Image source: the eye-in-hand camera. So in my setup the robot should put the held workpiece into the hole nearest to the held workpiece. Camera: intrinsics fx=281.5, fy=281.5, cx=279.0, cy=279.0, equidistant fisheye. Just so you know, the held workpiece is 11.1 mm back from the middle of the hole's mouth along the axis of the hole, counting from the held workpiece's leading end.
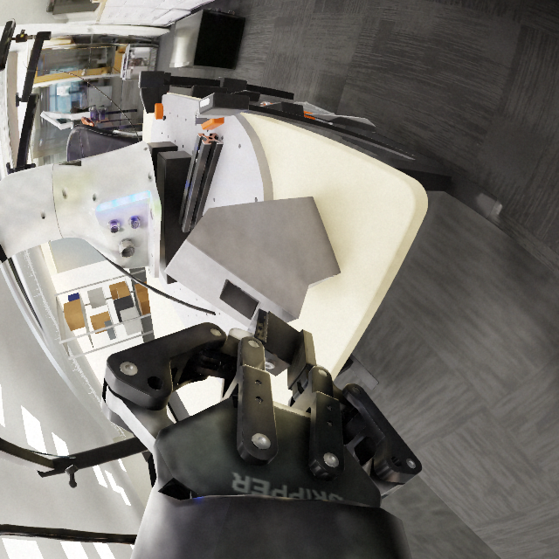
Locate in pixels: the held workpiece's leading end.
(277, 329)

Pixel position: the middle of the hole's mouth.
(239, 301)

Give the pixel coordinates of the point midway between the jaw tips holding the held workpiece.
(277, 333)

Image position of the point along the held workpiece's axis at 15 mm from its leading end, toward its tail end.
(271, 348)

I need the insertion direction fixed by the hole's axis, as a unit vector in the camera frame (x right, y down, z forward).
[0.29, -0.76, 0.59]

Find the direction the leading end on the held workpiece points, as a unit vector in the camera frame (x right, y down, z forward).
[0.24, -0.70, 0.67]

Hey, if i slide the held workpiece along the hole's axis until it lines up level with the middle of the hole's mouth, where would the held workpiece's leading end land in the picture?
(282, 315)

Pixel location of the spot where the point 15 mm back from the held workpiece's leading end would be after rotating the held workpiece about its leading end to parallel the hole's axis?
(270, 349)

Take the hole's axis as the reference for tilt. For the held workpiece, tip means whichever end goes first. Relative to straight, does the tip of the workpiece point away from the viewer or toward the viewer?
away

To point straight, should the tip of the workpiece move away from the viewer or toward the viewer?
toward

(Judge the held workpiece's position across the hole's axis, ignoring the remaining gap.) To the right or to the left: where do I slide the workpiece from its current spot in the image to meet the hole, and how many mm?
To the left, 30.8 mm

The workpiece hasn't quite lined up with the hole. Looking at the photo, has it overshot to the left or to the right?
It has overshot to the right.
